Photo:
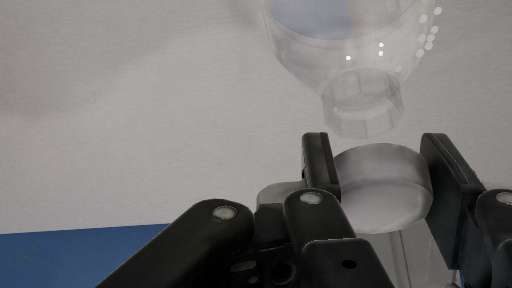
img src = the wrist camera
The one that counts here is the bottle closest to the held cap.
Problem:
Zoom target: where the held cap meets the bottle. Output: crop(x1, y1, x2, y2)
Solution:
crop(260, 40, 450, 230)
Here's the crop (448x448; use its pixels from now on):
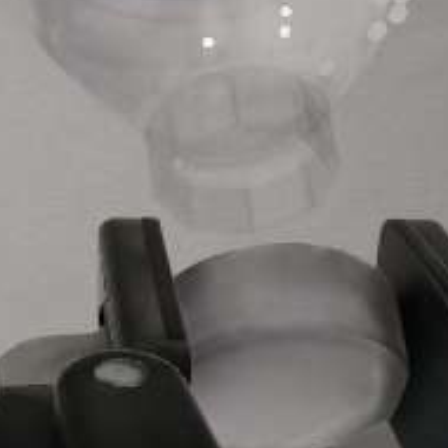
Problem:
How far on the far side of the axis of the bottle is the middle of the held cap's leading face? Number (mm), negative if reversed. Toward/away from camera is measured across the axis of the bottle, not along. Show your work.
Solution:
Leading end at (268, 312), bottle at (245, 182)
Gap along the axis ≈ 21.9 mm
Pushed straight on, it lands at (246, 169)
Its miss has a component of 12.3 px toward the camera
Scale that way ≈ 4.73 px/mm
Offset = 12.3 / 4.73 = 2.6 mm
=> -2.6
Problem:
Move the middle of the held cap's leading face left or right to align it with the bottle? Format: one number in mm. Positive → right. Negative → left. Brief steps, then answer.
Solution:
Leading end at (268, 312), bottle at (245, 182)
Gap along the axis ≈ 21.9 mm
Pushed straight on, it lands at (246, 169)
Its miss has a component of 2.5 px right
Scale that way ≈ 7.85 px/mm
Offset = 2.5 / 7.85 = 0.3 mm
=> -0.3
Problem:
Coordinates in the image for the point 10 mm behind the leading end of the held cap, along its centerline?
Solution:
(278, 384)
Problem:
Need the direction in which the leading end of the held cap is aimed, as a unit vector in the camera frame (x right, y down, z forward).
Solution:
[0.01, -0.80, 0.60]
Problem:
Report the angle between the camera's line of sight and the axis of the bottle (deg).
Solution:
52
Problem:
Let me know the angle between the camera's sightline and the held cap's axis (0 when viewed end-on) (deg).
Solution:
57
